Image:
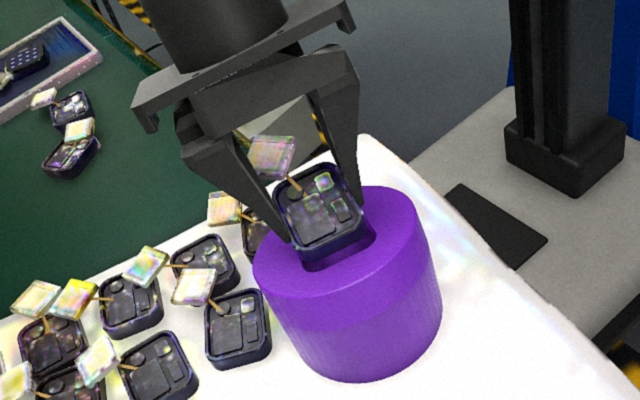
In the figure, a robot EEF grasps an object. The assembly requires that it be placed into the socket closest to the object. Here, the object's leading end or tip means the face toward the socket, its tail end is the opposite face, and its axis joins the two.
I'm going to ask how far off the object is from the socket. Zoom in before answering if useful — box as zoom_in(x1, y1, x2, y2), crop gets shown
zoom_in(240, 120, 430, 310)
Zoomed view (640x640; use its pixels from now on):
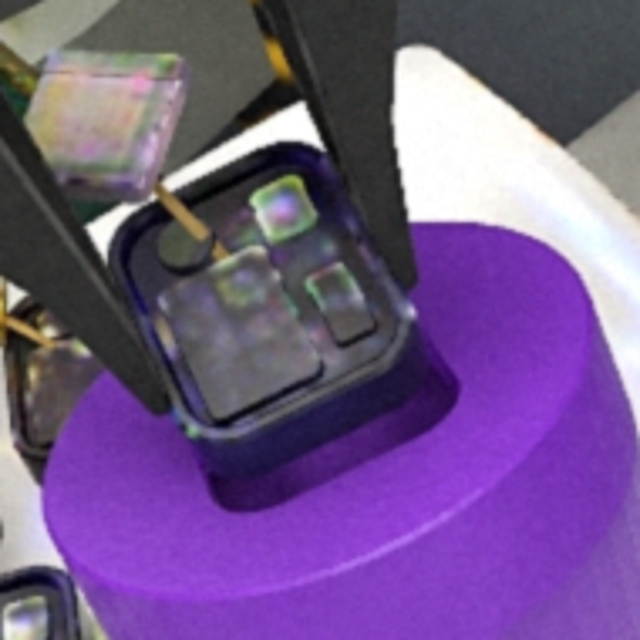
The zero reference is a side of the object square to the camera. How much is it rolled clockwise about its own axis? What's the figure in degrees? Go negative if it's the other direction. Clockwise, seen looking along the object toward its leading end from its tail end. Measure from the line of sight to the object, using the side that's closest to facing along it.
0
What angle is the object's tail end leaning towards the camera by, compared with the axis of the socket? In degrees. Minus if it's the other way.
+26
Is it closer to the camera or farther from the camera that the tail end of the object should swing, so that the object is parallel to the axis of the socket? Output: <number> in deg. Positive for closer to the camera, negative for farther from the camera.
-26
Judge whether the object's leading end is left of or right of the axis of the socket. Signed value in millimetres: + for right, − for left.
-0.4
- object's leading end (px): (275, 326)
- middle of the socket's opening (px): (308, 390)
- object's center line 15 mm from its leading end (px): (251, 276)
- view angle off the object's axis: 34°
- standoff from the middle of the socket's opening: 13.5 mm
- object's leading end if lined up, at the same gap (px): (278, 325)
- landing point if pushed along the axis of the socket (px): (306, 391)
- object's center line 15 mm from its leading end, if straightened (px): (240, 250)
